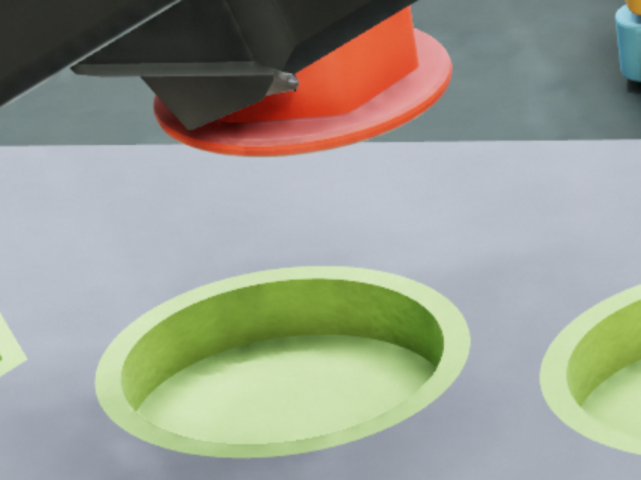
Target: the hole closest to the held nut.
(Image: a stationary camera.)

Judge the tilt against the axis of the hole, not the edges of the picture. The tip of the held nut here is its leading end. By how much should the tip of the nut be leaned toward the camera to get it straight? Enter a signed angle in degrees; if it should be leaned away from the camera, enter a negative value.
-4°
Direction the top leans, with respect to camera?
Away from the camera.
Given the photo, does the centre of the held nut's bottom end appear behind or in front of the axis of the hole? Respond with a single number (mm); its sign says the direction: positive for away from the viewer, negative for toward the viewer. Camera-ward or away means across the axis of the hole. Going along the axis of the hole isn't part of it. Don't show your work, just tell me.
0
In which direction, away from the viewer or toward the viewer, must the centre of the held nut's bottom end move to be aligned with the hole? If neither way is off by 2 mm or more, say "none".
none
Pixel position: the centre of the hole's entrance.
[281, 359]
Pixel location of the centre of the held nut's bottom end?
[303, 96]
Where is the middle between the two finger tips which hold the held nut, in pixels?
[277, 51]
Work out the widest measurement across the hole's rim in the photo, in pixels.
326
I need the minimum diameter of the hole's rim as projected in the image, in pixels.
160
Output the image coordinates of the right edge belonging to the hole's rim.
[443, 336]
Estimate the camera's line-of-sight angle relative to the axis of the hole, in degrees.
61
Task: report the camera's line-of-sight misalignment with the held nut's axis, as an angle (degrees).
67
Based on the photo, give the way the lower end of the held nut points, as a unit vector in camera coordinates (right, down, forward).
[0.16, 0.89, 0.43]
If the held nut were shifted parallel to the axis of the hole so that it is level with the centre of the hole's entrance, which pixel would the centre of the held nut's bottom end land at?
[339, 352]
